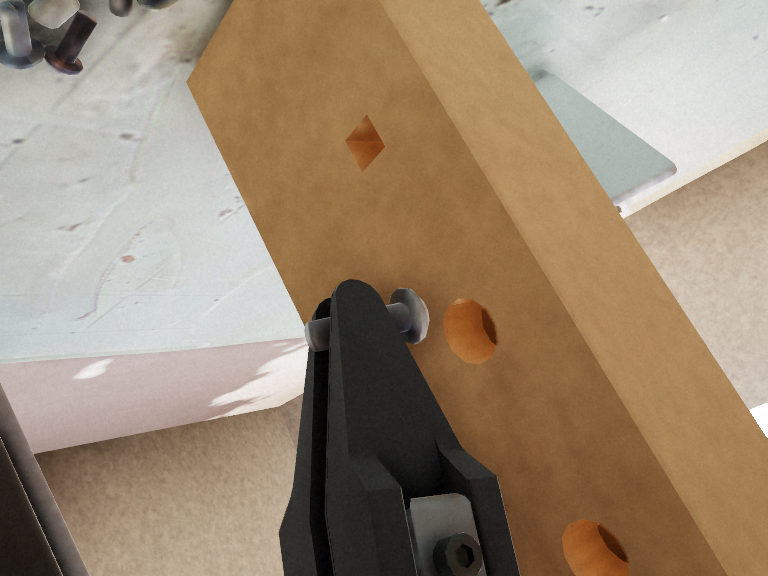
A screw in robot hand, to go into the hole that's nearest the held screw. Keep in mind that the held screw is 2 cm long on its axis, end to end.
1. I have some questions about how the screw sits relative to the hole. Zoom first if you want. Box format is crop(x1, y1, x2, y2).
crop(220, 120, 520, 420)
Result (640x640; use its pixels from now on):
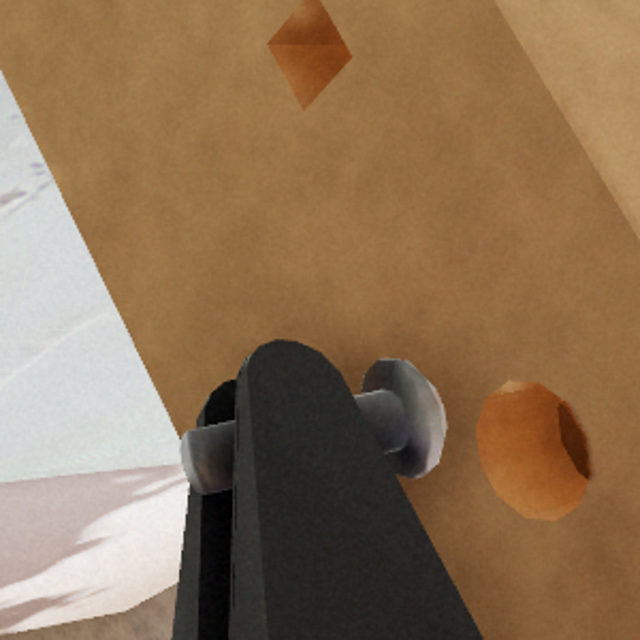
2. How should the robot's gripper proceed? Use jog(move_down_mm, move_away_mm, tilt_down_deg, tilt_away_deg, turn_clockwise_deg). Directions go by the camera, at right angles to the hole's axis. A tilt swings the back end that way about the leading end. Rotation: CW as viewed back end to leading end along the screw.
jog(5.0, 0.3, 0, -12, 0)
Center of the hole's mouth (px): (531, 450)
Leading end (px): (421, 413)
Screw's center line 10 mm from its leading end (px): (315, 436)
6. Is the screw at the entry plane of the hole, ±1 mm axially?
No
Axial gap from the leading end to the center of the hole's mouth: 0.013 m
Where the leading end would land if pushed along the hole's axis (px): (520, 391)
